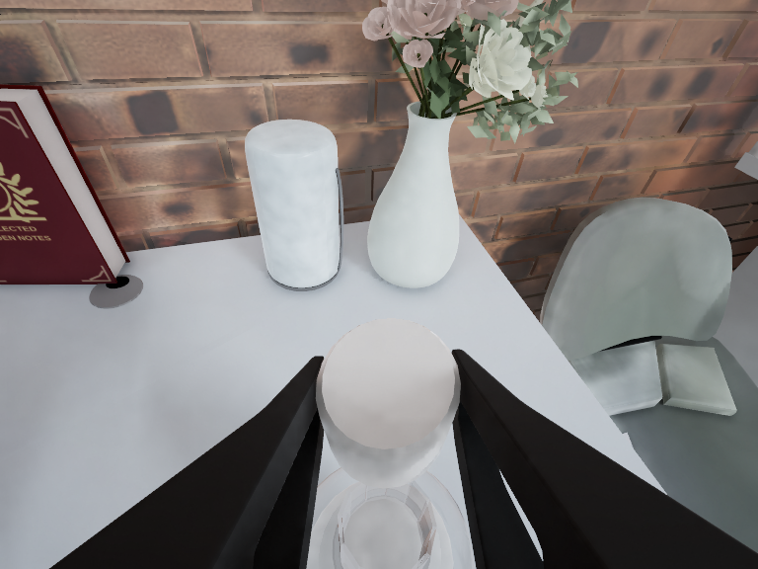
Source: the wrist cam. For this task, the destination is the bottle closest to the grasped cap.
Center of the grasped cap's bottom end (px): (387, 419)
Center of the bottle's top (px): (387, 521)
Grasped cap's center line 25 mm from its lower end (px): (387, 385)
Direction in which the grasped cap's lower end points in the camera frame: [0.01, 0.61, 0.79]
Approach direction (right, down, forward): [-0.06, 0.72, 0.70]
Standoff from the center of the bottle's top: 32.8 mm
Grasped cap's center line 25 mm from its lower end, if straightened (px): (394, 372)
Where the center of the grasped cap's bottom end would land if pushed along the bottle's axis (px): (380, 462)
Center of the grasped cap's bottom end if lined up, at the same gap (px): (395, 484)
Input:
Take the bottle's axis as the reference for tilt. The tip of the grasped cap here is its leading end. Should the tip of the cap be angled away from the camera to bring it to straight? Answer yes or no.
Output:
no
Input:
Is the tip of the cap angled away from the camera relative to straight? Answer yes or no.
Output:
yes
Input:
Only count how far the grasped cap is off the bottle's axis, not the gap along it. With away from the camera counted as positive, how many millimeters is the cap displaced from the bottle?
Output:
17.7 mm
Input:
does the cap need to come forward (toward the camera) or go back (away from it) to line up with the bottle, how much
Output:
forward, 17.7 mm
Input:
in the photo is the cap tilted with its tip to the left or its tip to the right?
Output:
right
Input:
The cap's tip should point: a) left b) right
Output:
a
